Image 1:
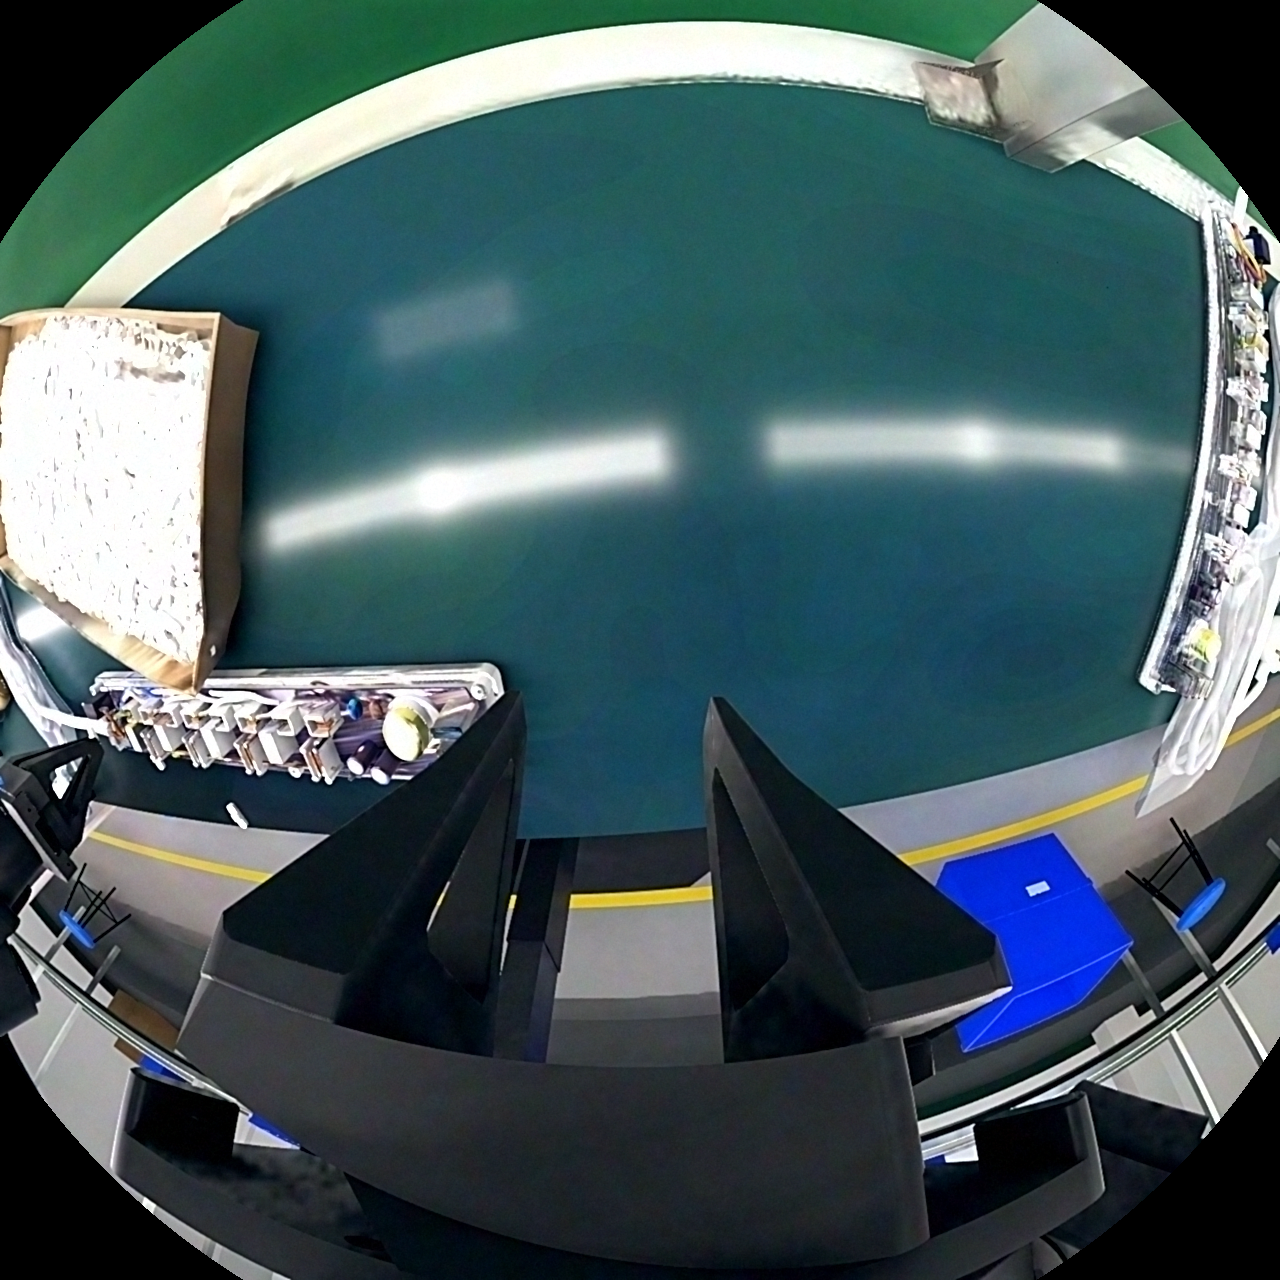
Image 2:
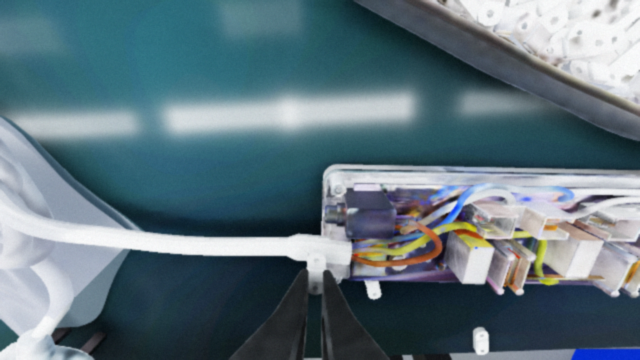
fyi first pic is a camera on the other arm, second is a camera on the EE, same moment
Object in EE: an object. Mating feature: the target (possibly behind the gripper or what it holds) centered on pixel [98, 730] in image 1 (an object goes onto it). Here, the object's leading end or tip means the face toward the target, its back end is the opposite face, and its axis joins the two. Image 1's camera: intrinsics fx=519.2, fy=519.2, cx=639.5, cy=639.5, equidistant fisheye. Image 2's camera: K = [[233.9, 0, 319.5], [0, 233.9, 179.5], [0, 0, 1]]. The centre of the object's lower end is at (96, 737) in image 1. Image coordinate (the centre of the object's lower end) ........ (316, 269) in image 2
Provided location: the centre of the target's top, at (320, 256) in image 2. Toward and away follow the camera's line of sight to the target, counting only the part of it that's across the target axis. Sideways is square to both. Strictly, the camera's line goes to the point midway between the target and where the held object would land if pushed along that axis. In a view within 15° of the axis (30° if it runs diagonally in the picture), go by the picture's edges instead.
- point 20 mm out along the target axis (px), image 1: (82, 744)
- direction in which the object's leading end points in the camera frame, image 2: [0.01, -0.29, 0.96]
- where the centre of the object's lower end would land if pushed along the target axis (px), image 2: (316, 263)
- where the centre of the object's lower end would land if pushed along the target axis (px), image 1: (99, 734)
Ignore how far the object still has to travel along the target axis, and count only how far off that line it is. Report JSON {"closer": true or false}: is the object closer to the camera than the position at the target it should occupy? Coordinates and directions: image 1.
{"closer": false}
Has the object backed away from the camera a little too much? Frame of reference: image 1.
Yes
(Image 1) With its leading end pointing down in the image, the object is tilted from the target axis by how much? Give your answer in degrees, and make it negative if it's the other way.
1
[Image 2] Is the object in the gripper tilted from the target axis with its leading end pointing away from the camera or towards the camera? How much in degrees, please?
1° away
